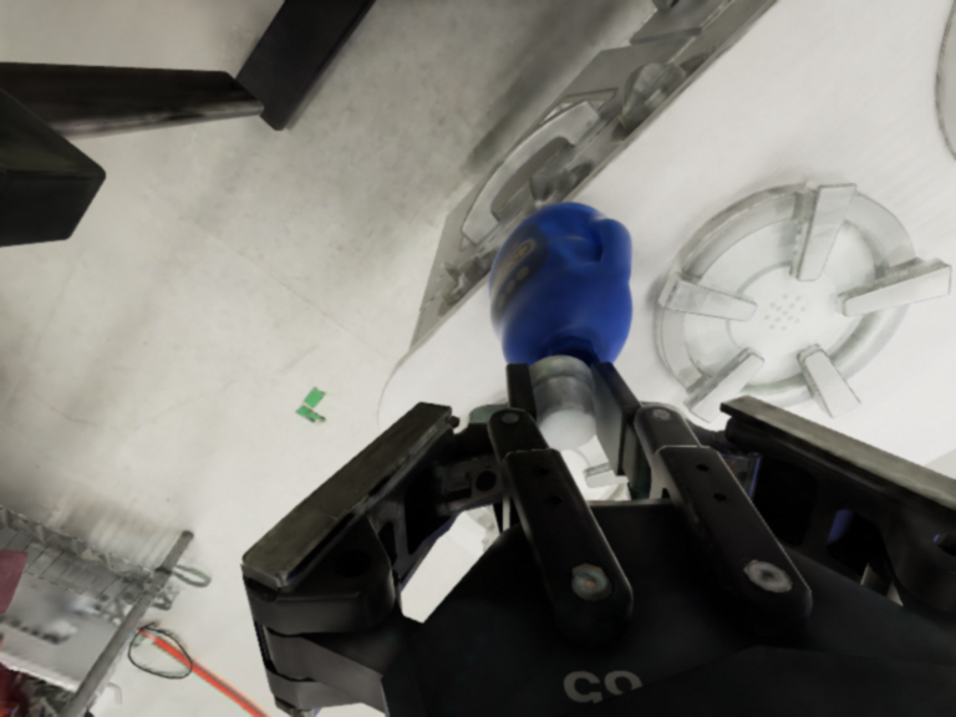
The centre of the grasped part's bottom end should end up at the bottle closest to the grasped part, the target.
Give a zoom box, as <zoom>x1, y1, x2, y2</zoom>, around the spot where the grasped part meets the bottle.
<zoom>470, 290, 620, 440</zoom>
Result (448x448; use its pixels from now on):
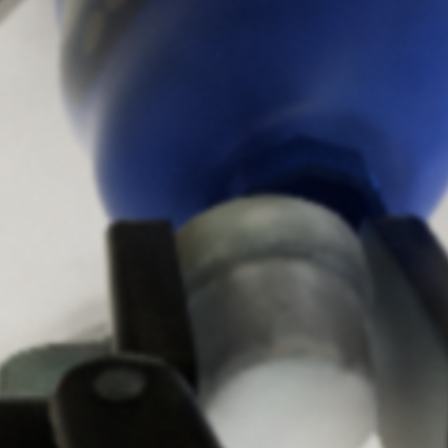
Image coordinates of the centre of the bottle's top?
(309, 237)
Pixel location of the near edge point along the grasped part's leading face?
(236, 195)
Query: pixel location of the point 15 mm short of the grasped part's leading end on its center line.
(277, 365)
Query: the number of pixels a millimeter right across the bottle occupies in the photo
8.7
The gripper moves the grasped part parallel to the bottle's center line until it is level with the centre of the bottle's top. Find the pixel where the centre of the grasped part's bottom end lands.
(255, 265)
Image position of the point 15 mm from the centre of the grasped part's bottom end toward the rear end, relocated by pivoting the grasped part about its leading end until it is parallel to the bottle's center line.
(273, 352)
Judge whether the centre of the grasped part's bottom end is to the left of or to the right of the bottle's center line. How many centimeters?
Left, 0.69 cm
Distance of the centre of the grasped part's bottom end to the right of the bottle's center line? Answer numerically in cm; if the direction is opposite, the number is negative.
-0.69
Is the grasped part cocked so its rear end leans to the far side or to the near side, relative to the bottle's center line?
Far side
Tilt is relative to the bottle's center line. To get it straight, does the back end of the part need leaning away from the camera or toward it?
Toward the camera
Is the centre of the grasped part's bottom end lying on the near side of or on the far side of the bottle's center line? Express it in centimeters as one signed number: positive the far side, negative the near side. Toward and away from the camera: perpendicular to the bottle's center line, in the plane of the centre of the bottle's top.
0.21
